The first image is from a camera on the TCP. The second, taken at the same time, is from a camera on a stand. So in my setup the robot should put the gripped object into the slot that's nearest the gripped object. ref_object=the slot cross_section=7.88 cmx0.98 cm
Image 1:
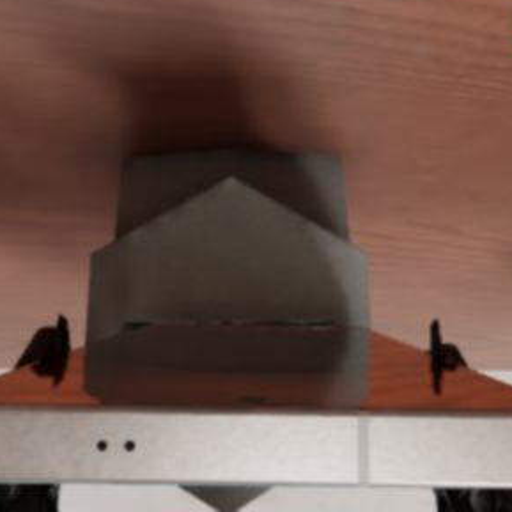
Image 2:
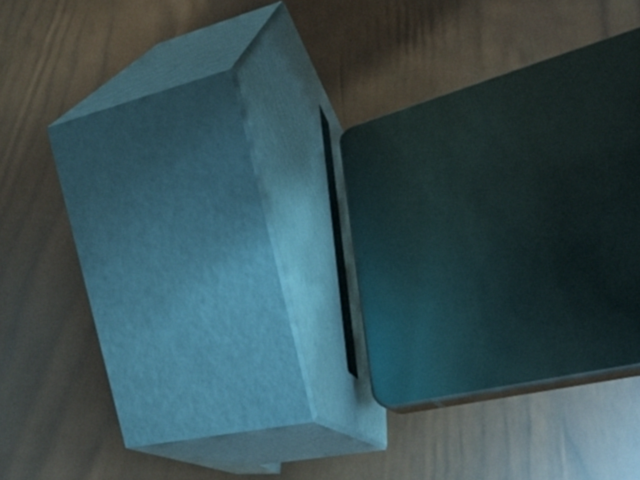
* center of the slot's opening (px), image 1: (229, 335)
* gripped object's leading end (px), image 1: (256, 336)
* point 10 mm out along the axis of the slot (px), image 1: (228, 334)
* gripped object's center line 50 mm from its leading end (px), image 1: (256, 349)
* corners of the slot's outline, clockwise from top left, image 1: (123, 322), (334, 320), (335, 347), (121, 349)
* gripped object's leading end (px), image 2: (357, 257)
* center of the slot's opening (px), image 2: (336, 227)
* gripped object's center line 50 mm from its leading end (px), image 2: (565, 203)
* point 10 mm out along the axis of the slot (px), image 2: (373, 219)
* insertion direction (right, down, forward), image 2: [-0.95, 0.21, 0.24]
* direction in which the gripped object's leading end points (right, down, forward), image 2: [-0.92, 0.26, 0.31]
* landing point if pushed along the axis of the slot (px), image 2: (340, 261)
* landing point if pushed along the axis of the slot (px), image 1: (256, 336)
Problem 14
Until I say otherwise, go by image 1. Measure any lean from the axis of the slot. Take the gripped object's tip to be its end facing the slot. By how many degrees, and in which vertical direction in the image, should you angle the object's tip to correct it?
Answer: 5° down
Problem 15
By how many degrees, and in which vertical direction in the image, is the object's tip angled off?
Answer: 5° up
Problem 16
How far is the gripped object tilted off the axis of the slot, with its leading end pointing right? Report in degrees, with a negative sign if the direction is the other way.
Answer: 0
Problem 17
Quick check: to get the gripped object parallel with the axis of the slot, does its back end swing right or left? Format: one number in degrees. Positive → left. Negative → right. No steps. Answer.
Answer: 0
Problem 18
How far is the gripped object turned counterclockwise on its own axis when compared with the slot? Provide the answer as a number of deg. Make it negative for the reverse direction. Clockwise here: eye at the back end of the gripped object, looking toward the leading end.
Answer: -1
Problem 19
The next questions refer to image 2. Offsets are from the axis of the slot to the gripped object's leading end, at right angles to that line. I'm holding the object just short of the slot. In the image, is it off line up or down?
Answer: down
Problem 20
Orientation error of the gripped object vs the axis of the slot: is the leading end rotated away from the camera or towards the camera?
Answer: away
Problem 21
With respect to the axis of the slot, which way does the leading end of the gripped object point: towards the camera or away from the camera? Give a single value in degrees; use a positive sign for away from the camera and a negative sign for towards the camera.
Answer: 4
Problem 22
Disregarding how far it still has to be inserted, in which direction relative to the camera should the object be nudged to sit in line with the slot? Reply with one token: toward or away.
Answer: away
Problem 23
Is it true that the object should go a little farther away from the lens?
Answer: Yes
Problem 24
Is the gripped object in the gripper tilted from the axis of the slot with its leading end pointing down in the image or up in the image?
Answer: down
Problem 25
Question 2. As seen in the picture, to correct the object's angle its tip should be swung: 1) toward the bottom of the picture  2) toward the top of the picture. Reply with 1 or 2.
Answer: 2
